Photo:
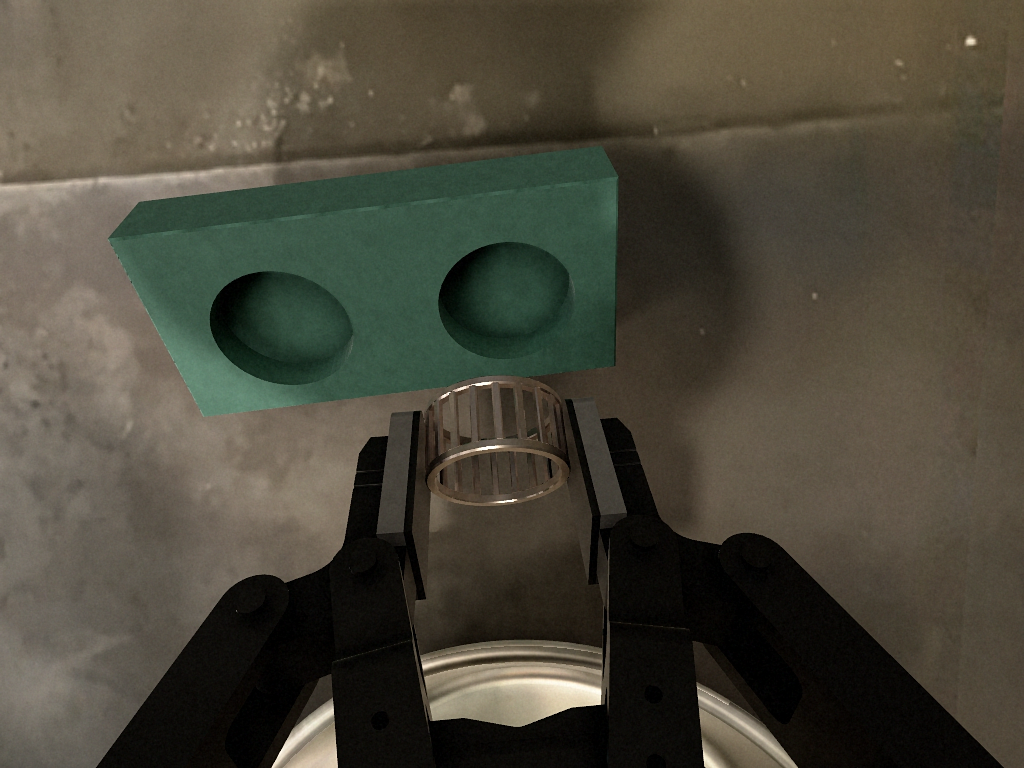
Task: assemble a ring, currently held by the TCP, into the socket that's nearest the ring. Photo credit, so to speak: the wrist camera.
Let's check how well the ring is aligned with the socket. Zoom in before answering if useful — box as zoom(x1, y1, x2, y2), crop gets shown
zoom(350, 170, 690, 510)
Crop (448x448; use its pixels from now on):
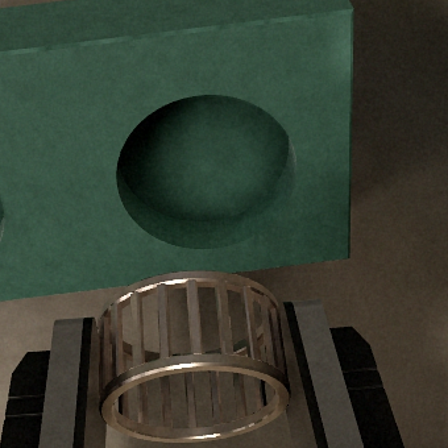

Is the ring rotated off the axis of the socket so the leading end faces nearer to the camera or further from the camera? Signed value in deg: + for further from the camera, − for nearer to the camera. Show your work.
If it were straight, the ring would be seen about 42° from end-on
It's seen about 61° from end-on
Its rear end leans 61 - 42 = 19° further from the camera, so its leading end points nearer to the camera
Answer: -19

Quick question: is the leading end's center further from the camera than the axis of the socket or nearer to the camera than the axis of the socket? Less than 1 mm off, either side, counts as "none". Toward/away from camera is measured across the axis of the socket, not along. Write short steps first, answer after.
Leading end at (188, 317), socket at (207, 177)
Gap along the axis ≈ 36.0 mm
Pushed straight in, it lands at (178, 207)
Its miss has a component of 26.8 px further from the camera
Scale that way ≈ 3.9 px/mm
Offset = 26.8 / 3.9 = 6.9 mm
Answer: Further

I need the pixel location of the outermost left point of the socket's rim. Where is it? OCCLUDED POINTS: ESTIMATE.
(117, 187)

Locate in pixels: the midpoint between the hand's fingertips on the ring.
(192, 369)

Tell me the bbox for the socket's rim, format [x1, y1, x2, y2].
[116, 95, 296, 249]

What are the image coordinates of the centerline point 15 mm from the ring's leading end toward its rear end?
(194, 391)

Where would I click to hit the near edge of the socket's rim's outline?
(198, 95)

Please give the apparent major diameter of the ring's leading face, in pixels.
181 px

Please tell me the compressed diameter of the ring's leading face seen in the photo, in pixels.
88 px

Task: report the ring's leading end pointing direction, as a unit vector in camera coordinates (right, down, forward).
[-0.08, -0.85, 0.52]

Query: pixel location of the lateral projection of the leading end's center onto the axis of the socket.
(222, 285)

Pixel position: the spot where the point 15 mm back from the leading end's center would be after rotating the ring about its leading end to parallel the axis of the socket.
(194, 375)
